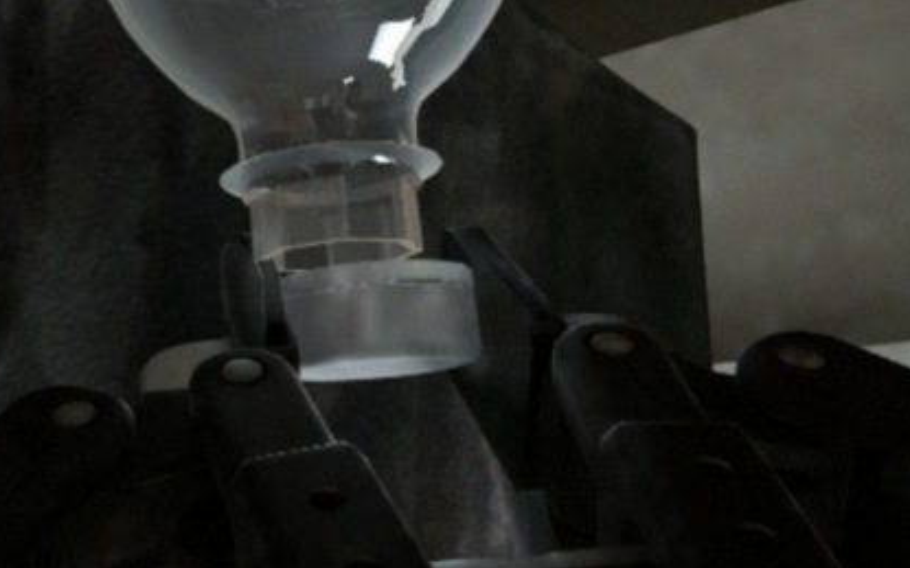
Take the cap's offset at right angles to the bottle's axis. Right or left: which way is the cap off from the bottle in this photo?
It's off to the right.

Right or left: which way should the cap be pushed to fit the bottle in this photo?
It should be pushed to the left.

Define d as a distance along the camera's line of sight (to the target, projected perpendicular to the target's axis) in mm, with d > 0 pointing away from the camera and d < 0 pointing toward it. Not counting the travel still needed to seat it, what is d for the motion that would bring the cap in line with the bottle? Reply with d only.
-2.7

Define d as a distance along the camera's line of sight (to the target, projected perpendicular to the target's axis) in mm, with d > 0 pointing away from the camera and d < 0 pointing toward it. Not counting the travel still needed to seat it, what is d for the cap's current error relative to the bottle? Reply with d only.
2.7
